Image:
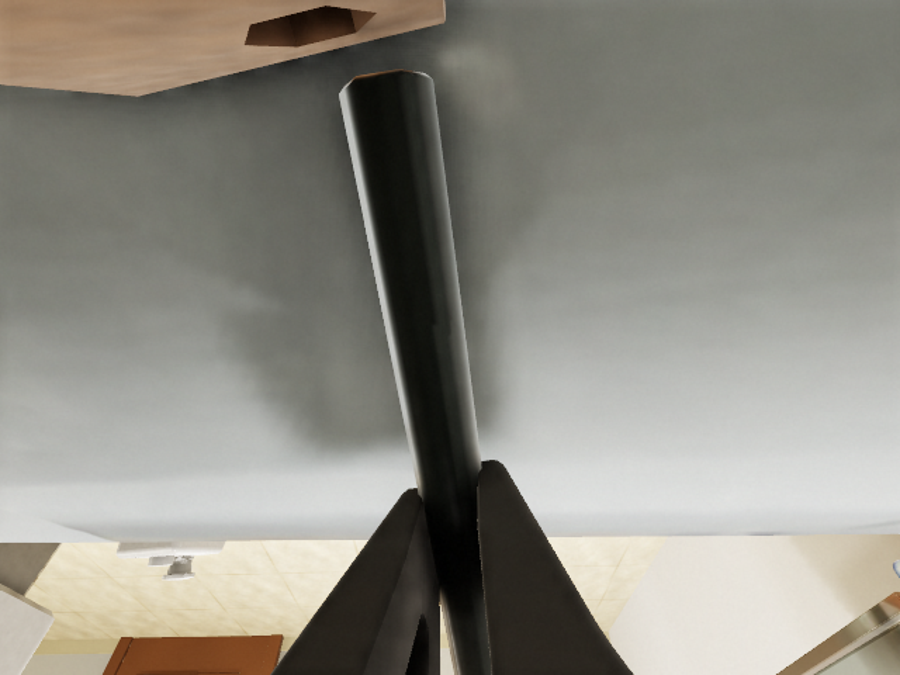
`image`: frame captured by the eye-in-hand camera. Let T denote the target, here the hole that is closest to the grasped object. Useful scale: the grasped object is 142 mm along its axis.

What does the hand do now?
Swing the grasped object's rear end 4° right and 4° to the far side, pivoting on its leading end. Shift the grasped object 5 mm left and 4 mm to the near side. Then push it straight in.
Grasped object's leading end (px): [384, 79]
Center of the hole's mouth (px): [309, 29]
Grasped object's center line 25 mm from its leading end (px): [424, 327]
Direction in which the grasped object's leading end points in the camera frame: [-0.13, -0.92, -0.37]
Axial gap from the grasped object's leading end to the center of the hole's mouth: 4 mm
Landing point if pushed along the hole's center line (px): [372, 28]
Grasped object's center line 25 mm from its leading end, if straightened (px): [438, 319]
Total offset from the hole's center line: 6 mm
